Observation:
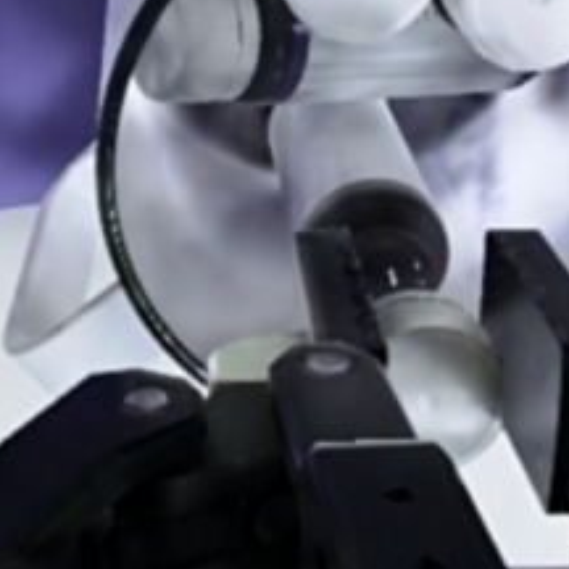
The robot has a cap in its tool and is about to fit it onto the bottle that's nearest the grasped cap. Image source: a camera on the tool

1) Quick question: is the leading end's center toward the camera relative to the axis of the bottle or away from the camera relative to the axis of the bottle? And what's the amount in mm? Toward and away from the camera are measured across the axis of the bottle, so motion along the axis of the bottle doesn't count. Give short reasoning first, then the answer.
Leading end at x=411, y=363, bottle at x=385, y=288
Gap along the axis ≈ 22.2 mm
Pushed straight on, it lands at x=384, y=286
Its miss has a component of 2.1 px toward the camera
Scale that way ≈ 5.66 px/mm
Offset = 2.1 / 5.66 = 0.4 mm
So: toward, 0.4 mm

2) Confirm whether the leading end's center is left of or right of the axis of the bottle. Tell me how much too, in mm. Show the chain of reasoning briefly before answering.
Leading end at x=411, y=363, bottle at x=385, y=288
Gap along the axis ≈ 22.2 mm
Pushed straight on, it lands at x=384, y=286
Its miss has a component of 0.9 px left
Scale that way ≈ 6.59 px/mm
Offset = 0.9 / 6.59 = 0.1 mm
So: left, 0.1 mm

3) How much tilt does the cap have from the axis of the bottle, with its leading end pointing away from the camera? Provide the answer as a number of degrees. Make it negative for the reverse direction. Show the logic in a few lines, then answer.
Leading end at x=411, y=363
10 mm back along its center line: x=424, y=392
If it were straight, that would be at x=425, y=404
The difference has a component of 10.8 px toward the camera
At about 6.3 px/mm, that's 10.8 / 6.3 = 1.7 mm
Its rear end leans asin(1.7 / 10) = 10° that way, so its leading end points away from the camera
So: 10
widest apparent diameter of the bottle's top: 106 px
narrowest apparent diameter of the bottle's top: 91 px
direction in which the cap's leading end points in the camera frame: [-0.06, -0.32, 0.95]
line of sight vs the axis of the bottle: 30°
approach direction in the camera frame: [-0.07, -0.48, 0.87]
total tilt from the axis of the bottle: 10°
